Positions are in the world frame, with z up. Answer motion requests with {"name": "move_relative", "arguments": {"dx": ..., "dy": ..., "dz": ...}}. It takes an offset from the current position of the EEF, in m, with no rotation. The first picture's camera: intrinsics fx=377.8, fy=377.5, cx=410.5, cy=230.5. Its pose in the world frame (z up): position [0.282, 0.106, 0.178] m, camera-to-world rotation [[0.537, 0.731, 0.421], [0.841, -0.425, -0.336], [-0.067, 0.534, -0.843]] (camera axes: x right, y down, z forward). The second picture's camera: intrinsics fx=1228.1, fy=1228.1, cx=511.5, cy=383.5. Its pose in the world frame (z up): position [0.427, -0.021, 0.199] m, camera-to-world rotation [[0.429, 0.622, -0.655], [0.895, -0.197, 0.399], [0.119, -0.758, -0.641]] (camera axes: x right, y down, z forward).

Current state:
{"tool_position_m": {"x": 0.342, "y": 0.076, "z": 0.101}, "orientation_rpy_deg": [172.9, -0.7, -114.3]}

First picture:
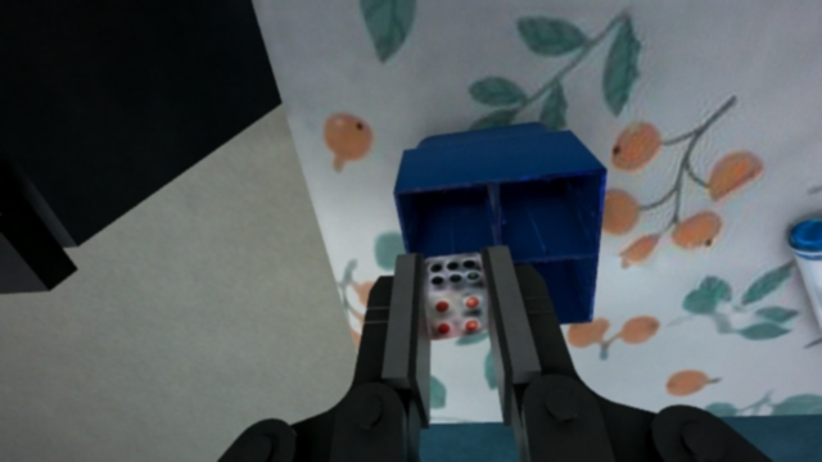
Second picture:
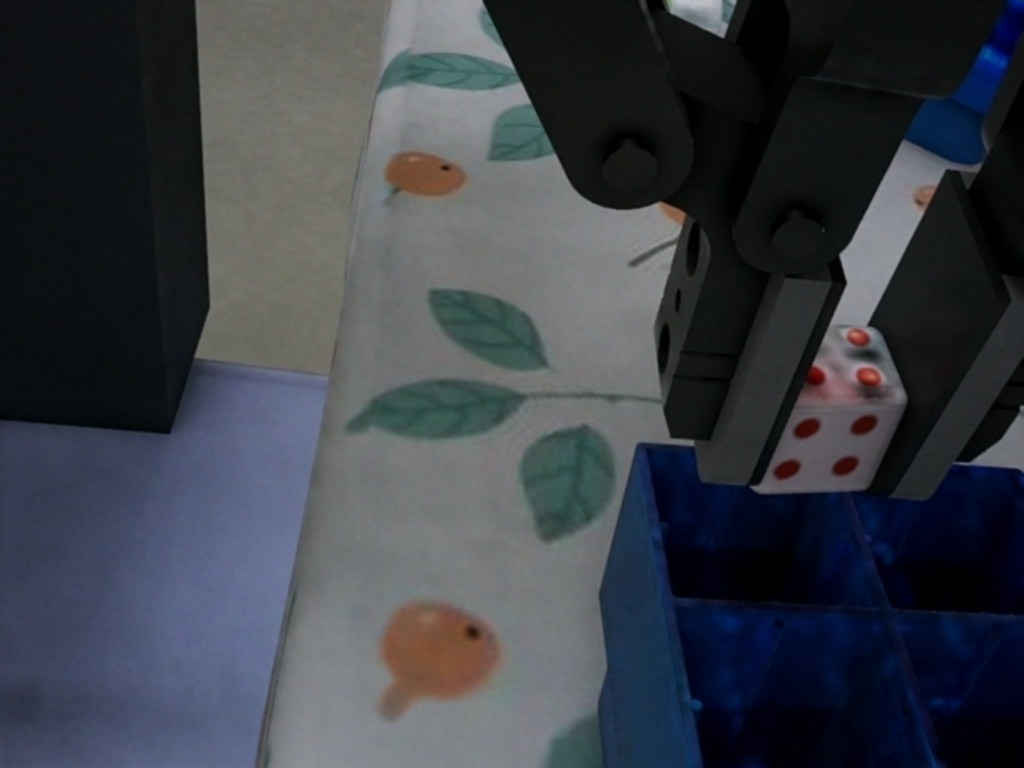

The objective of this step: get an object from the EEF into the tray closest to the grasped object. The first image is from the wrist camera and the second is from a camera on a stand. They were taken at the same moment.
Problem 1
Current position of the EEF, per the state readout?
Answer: {"x": 0.342, "y": 0.076, "z": 0.101}
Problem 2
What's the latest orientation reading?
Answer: [172.9, -0.7, -114.3]
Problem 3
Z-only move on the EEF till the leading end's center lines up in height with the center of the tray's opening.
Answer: {"name": "move_relative", "arguments": {"dx": 0.000, "dy": 0.000, "dz": -0.018}}
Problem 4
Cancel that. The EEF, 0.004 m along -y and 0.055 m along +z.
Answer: {"name": "move_relative", "arguments": {"dx": 0.000, "dy": -0.004, "dz": 0.055}}
